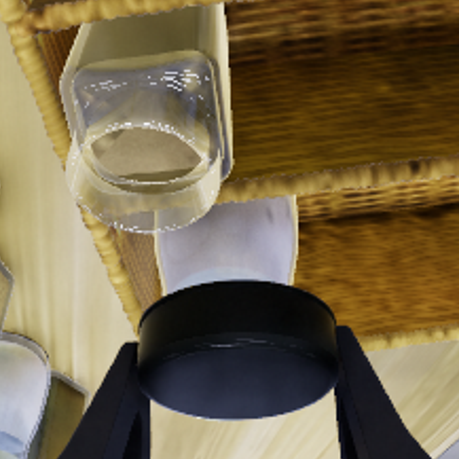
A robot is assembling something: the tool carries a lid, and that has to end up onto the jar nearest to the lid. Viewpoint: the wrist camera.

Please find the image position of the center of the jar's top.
[141, 182]
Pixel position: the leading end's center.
[237, 332]
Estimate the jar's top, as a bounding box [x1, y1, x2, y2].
[64, 118, 221, 236]
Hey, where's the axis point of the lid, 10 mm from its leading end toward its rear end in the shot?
[238, 373]
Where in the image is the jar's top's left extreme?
[64, 179]
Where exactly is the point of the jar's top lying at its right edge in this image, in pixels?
[221, 185]
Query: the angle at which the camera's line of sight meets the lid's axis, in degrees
62 degrees
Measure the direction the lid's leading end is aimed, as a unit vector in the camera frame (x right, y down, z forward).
[0.03, -0.73, 0.68]
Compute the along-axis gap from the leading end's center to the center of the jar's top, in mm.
32.3 mm
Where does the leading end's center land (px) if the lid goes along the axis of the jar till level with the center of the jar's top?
[234, 227]
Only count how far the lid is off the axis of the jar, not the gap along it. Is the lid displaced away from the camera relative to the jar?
Yes
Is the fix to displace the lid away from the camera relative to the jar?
No
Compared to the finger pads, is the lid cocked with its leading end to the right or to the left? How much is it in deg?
right, 1 degree
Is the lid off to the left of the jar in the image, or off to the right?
It's off to the right.
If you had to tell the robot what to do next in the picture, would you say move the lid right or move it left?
I'd say move it left.
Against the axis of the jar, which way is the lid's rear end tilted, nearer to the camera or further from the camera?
further
